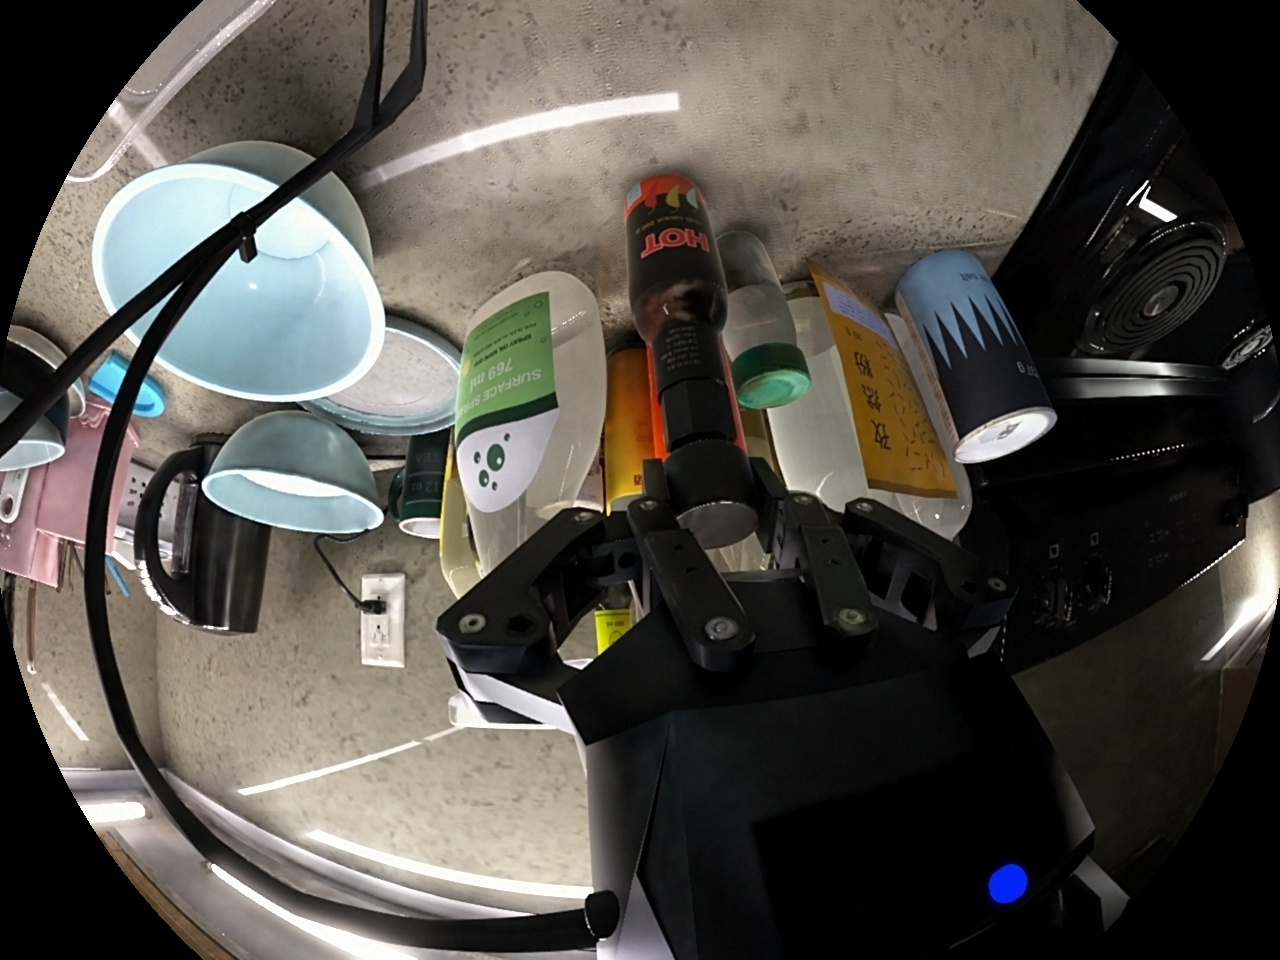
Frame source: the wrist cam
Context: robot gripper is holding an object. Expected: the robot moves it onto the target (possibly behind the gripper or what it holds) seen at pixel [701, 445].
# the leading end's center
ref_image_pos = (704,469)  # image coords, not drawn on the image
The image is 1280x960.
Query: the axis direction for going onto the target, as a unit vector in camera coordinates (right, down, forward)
[-0.08, -0.94, 0.33]
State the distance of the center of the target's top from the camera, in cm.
17.6 cm
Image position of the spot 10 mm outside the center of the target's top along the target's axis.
(704,468)
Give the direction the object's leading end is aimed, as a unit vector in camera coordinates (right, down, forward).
[-0.06, -0.79, 0.61]
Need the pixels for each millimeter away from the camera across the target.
1.0
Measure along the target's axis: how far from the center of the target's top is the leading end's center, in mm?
11.9 mm
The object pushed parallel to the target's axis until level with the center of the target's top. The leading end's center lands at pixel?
(700,441)
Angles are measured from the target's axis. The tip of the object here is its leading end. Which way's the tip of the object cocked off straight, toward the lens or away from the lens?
Away
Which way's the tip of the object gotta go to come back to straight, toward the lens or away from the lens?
Toward
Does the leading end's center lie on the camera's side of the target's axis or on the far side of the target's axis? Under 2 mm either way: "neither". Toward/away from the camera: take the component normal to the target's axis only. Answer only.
Camera's side
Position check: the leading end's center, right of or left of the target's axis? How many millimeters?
Left, 0.1 mm
